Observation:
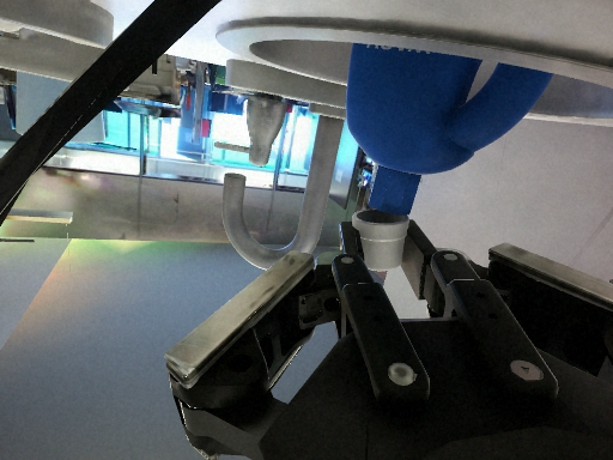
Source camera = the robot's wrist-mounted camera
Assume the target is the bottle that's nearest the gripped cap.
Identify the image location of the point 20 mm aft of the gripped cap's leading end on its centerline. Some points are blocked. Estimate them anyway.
(378, 256)
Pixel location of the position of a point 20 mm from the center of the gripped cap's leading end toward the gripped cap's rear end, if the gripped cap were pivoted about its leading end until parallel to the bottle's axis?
(369, 255)
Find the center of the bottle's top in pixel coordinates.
(388, 208)
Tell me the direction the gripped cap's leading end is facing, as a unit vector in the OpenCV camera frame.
[-0.02, -0.95, -0.32]
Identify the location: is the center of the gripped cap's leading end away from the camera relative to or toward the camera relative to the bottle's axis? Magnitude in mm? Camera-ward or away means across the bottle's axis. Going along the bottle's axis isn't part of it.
Hard to tell from this view: probably between 8.0 mm toward and 3.0 mm away. A closer look or another angle would help.
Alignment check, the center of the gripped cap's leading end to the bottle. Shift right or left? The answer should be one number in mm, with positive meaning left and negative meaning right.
-2.6
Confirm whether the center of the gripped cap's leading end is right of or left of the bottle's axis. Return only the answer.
Left
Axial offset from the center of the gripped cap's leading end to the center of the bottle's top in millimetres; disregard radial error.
3.7 mm
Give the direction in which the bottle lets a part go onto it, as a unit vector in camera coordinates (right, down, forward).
[0.18, -0.93, -0.33]
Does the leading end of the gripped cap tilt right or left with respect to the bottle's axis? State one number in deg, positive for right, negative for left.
-11
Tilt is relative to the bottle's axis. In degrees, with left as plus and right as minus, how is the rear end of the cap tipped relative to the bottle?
-11°
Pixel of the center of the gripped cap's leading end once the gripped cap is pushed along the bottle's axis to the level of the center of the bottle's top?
(382, 208)
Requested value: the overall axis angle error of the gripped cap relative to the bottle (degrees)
12°
